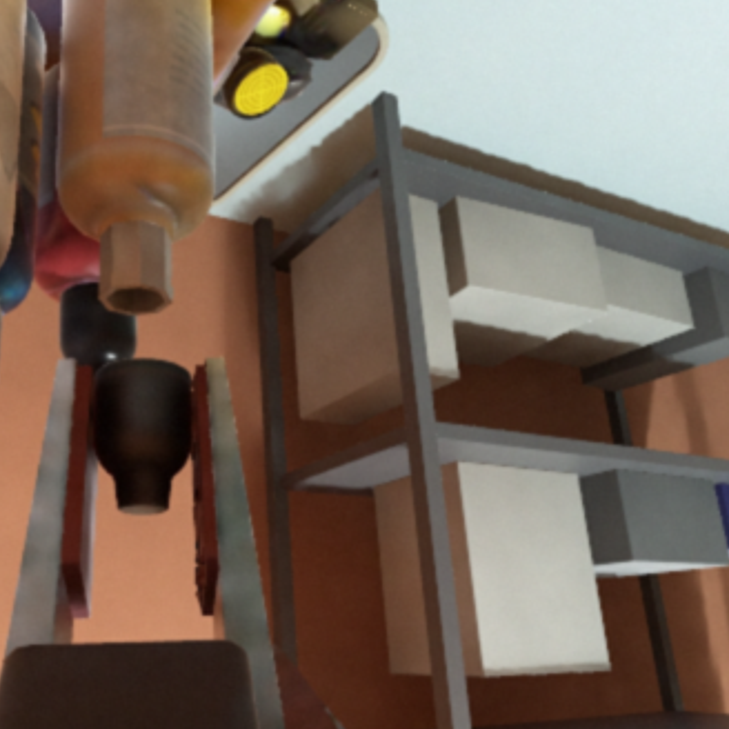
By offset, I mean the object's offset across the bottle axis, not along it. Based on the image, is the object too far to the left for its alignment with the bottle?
No

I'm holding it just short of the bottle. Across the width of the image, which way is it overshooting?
To the right.

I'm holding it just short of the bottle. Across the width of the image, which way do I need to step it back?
To the left.

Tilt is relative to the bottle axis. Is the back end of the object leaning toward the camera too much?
Yes
